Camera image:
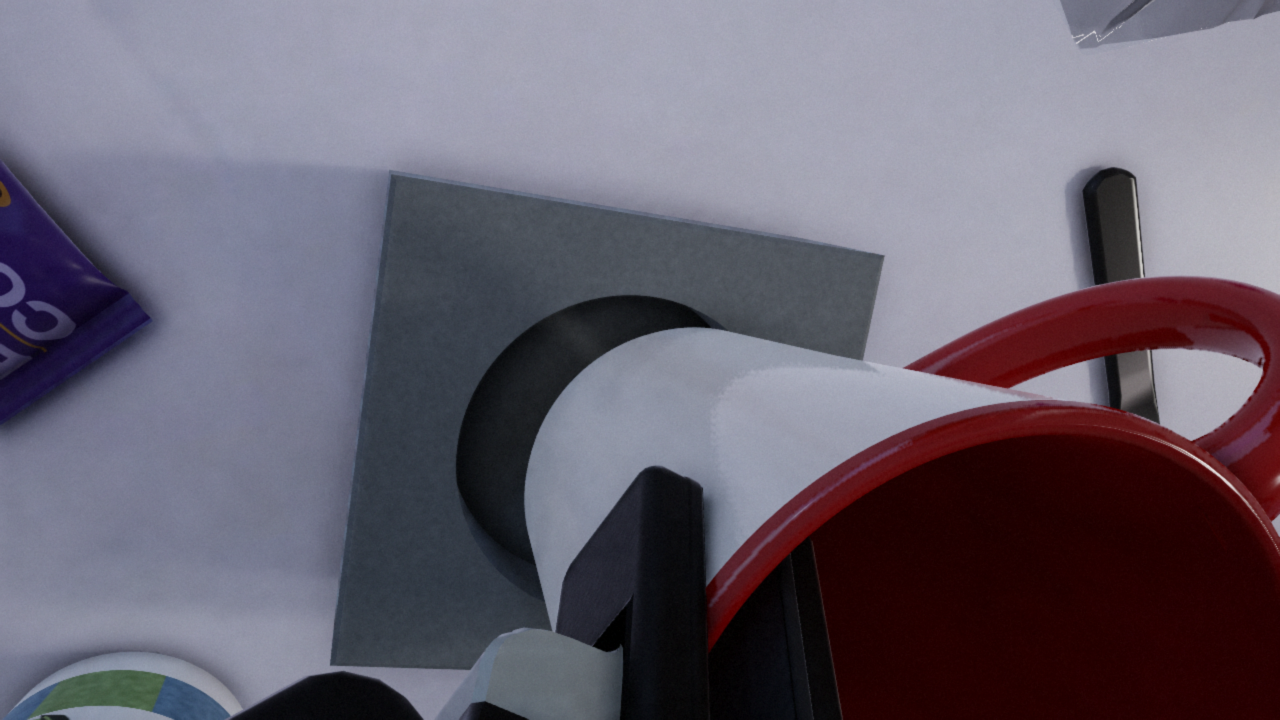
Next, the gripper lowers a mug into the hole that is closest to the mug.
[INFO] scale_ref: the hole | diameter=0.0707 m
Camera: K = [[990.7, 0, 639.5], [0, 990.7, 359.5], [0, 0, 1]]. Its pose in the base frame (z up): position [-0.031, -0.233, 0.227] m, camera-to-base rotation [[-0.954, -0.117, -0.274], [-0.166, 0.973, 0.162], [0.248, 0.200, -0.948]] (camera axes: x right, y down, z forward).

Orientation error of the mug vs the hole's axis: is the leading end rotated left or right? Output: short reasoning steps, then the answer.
Leading end at (678, 481)
50 mm back along its center line: (776, 576)
If it were straight, that would be at (766, 578)
The difference has a component of 10.8 px right
At about 5.78 px/mm, that's 10.8 / 5.78 = 1.9 mm
Its rear end leans asin(1.9 / 50) = 2° that way, so its leading end points left
=> Left
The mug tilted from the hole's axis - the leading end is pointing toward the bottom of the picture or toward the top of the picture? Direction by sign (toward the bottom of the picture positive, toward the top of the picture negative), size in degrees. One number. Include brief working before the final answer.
Leading end at (678, 481)
50 mm back along its center line: (776, 576)
If it were straight, that would be at (766, 578)
The difference has a component of 0.4 px toward the top of the picture
At about 5.72 px/mm, that's 0.4 / 5.72 = 0.1 mm
Its rear end leans asin(0.1 / 50) = 0° that way
=> 0
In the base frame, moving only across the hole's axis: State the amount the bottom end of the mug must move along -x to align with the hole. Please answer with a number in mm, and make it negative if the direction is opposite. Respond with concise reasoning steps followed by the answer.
Move right ≈ -10.3 mm, along [-0.99, -0.17, 0.00]
Move toward the bottom of the picture ≈ -3.6 mm, along [-0.17, 0.99, 0.00]
x: -10.3 × -0.99 + -3.6 × -0.17 = 10.8 mm
=> -10.8
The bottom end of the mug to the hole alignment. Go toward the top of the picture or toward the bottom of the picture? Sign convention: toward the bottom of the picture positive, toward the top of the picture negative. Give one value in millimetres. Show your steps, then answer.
Leading end at (678, 481), hole at (624, 459)
Gap along the axis ≈ 6.1 mm
Pushed straight in, it lands at (670, 472)
Its miss has a component of 16.2 px toward the bottom of the picture
Scale that way ≈ 4.45 px/mm
Offset = 16.2 / 4.45 = 3.6 mm
=> -3.6
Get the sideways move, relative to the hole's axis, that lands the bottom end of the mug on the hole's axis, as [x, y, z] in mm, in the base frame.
[10.8, -1.8, 0.0]
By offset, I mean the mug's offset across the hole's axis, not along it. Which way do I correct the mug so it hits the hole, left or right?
left
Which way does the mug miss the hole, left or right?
right
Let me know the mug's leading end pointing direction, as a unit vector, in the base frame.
[0.04, 0.01, -1.00]
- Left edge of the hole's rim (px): (456, 472)
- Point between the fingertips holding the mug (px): (682, 552)
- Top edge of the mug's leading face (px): (679, 327)
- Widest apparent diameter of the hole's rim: 333 px
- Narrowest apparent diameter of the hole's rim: 307 px
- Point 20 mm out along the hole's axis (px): (648, 490)
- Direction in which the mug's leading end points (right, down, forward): [-0.28, -0.20, 0.94]
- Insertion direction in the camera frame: [-0.25, -0.20, 0.95]
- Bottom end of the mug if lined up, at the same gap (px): (631, 468)
